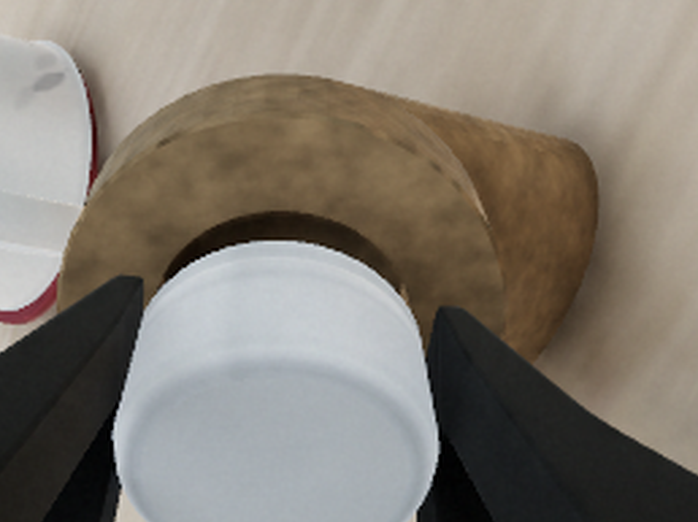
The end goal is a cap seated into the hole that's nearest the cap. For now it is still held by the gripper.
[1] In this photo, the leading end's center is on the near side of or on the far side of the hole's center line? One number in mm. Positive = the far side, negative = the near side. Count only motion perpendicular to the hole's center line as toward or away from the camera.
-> -8

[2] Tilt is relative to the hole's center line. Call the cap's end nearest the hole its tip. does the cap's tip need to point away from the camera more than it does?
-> yes

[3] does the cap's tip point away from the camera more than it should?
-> no
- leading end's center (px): [278, 348]
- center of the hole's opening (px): [281, 325]
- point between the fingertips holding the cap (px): [285, 340]
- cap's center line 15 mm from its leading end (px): [275, 434]
